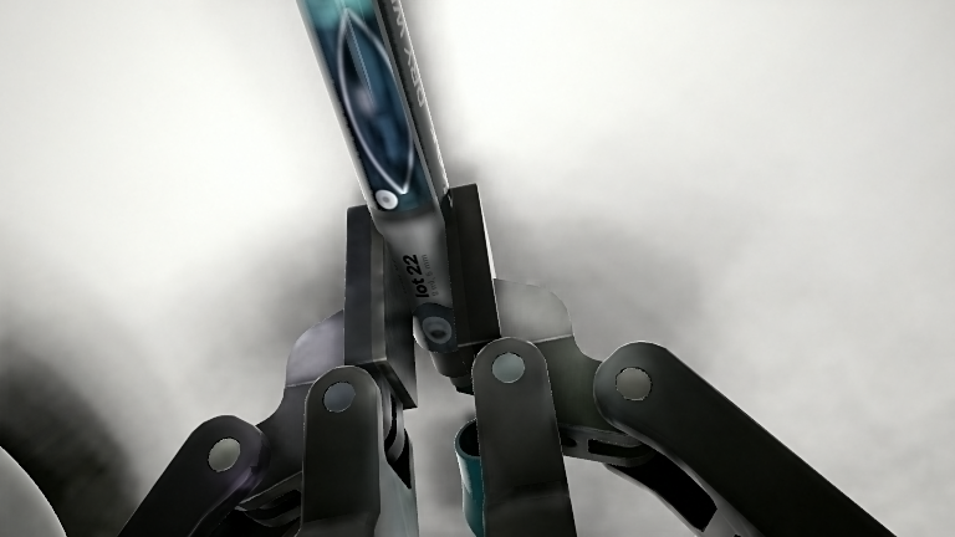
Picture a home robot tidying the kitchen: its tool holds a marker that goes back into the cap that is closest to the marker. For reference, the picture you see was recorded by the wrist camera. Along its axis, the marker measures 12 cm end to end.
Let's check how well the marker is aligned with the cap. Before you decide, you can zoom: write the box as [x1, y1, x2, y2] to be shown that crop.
[370, 270, 610, 510]
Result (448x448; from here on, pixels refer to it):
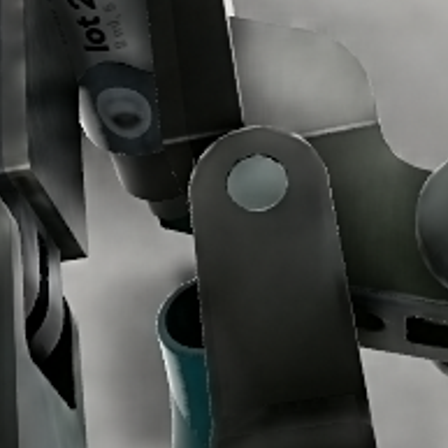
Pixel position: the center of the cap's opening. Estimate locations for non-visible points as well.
(211, 311)
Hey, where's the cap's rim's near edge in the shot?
(222, 345)
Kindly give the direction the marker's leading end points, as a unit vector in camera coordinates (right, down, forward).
[0.18, 0.75, 0.64]
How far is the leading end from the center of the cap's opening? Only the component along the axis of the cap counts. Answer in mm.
13.9 mm
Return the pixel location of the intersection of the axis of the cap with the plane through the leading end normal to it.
(187, 237)
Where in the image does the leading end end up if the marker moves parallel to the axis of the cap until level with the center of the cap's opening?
(211, 299)
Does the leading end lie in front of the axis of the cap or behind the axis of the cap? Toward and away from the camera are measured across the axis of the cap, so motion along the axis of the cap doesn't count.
Behind
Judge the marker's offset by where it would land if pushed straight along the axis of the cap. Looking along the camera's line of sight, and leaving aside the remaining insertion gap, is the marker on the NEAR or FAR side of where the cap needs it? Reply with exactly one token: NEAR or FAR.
FAR
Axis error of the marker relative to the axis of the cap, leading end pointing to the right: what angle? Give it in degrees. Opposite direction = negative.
-1
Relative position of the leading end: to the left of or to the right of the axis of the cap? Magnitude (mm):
Right, 0.5 mm
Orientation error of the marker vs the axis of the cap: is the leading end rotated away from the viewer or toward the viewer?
Away
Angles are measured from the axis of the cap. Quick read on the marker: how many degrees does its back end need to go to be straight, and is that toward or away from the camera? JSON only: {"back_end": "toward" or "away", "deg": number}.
{"back_end": "away", "deg": 12}
